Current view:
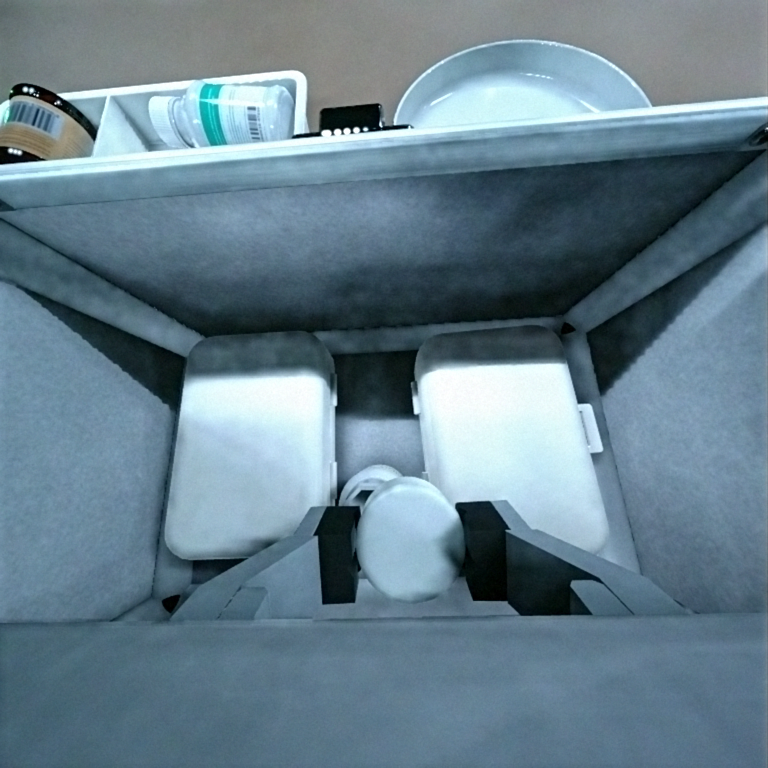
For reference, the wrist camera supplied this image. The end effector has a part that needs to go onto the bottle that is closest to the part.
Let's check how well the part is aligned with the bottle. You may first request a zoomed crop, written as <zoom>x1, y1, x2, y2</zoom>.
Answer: <zoom>280, 440, 500, 660</zoom>
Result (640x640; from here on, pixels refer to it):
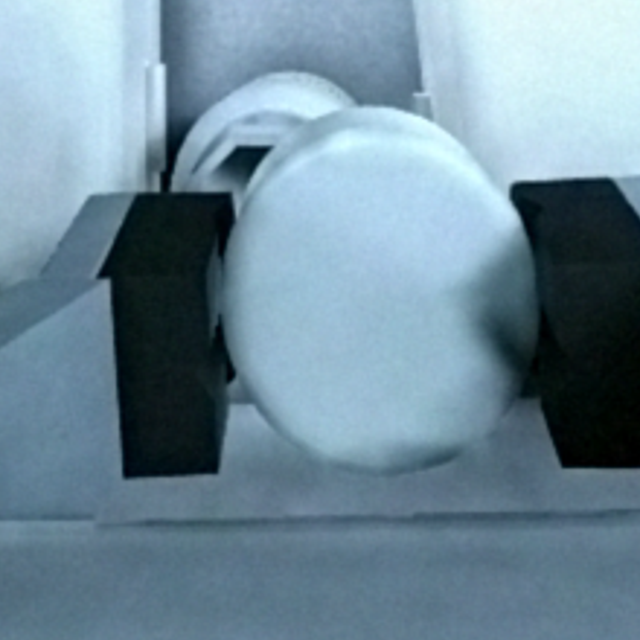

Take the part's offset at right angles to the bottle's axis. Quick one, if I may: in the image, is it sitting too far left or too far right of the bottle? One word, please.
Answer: right

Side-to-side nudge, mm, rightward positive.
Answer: -13 mm

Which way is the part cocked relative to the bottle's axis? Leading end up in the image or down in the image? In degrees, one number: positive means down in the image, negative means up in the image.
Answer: -2.8

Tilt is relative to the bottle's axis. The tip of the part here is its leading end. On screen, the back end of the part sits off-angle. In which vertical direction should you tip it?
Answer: Up

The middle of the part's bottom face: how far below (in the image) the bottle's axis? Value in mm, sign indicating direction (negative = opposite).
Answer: -2

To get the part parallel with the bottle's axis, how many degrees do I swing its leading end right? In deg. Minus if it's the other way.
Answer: +1.6
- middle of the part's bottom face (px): (370, 248)
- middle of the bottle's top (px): (265, 226)
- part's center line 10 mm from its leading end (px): (377, 282)
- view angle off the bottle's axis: 13.7 degrees
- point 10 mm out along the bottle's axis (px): (257, 246)
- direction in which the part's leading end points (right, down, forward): [0.02, 0.19, 0.98]
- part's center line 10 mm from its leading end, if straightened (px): (374, 276)
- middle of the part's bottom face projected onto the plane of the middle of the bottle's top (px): (365, 211)
